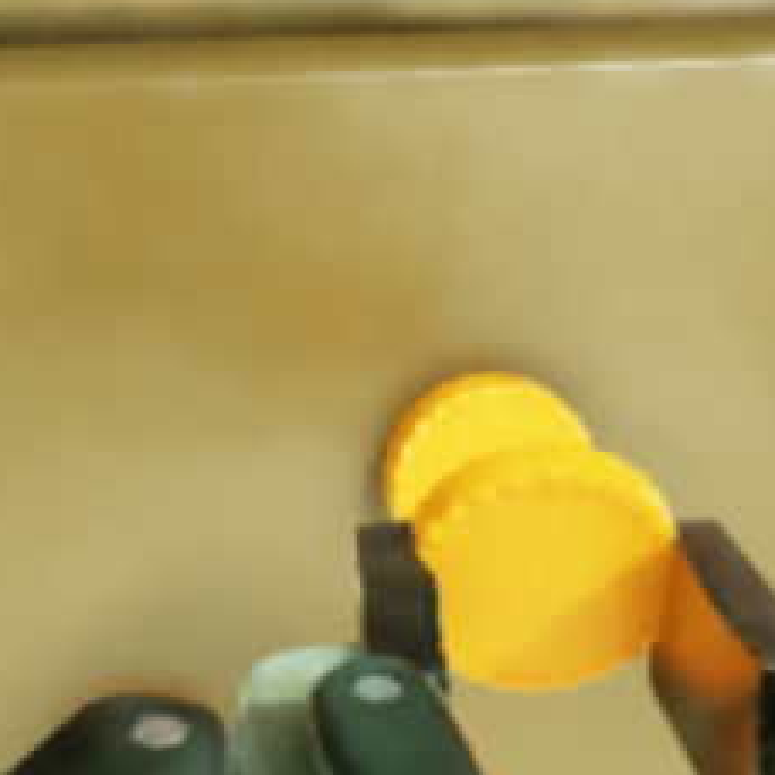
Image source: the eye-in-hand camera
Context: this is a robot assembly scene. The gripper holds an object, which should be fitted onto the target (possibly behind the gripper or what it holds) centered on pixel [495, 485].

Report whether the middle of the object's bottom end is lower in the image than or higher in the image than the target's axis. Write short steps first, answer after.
Leading end at (535, 553), target at (495, 485)
Gap along the axis ≈ 46.7 mm
Pushed straight on, it lands at (434, 429)
Its miss has a component of 59.5 px up in the image
Scale that way ≈ 6.31 px/mm
Offset = 59.5 / 6.31 = 9.4 mm
=> higher
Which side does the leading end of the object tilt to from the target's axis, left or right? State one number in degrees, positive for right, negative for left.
+9
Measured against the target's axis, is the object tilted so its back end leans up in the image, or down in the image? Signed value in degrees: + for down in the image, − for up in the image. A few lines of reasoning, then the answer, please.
Leading end at (535, 553)
10 mm back along its center line: (548, 609)
If it were straight, that would be at (564, 588)
The difference has a component of 21.4 px down in the image
At about 8.29 px/mm, that's 21.4 / 8.29 = 2.6 mm
Its back end leans asin(2.6 / 10) = 15° that way, so its leading end points up in the image
=> +15
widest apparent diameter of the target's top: 212 px
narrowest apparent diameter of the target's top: 189 px
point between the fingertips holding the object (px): (533, 600)
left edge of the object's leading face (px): (399, 549)
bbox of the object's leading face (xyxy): [399, 439, 672, 656]
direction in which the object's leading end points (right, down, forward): [-0.01, -0.51, 0.86]
